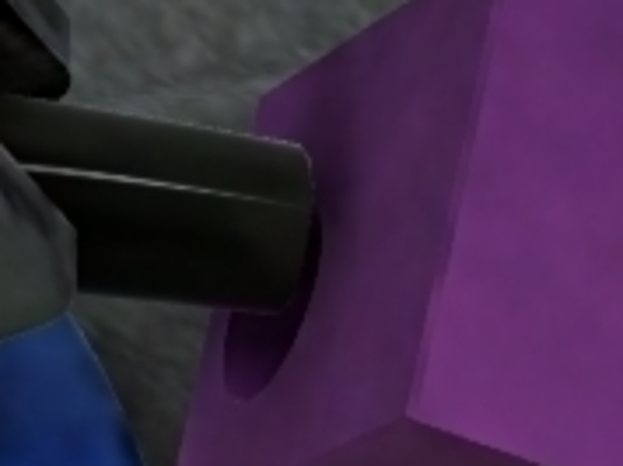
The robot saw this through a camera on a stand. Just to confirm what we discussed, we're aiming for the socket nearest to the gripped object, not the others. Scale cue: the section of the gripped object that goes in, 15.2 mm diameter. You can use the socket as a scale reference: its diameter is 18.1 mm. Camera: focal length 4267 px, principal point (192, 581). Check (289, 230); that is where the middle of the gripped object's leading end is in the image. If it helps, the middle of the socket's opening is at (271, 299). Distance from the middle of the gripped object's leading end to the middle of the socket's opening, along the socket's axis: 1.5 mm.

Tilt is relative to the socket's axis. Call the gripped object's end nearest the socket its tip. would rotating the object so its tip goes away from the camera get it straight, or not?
yes

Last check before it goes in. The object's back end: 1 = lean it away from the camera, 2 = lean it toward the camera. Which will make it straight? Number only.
2

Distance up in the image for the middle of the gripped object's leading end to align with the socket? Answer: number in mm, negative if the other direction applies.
-6.0

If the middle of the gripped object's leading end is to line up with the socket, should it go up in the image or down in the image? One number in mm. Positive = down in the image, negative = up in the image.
6.0

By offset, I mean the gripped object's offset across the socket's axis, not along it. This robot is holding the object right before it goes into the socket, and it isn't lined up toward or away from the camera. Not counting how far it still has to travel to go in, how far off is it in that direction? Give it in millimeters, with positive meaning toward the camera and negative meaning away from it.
+2.5 mm

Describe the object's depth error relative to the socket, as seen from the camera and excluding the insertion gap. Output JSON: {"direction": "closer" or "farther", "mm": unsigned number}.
{"direction": "closer", "mm": 2.5}

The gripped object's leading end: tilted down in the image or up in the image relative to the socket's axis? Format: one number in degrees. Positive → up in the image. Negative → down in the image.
11
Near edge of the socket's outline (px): (306, 313)
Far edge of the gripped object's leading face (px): (269, 222)
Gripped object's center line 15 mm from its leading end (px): (114, 205)
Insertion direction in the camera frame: [0.89, 0.30, 0.34]
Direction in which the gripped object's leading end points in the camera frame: [0.97, 0.12, 0.23]
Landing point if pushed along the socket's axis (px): (305, 236)
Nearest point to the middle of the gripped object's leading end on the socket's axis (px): (255, 294)
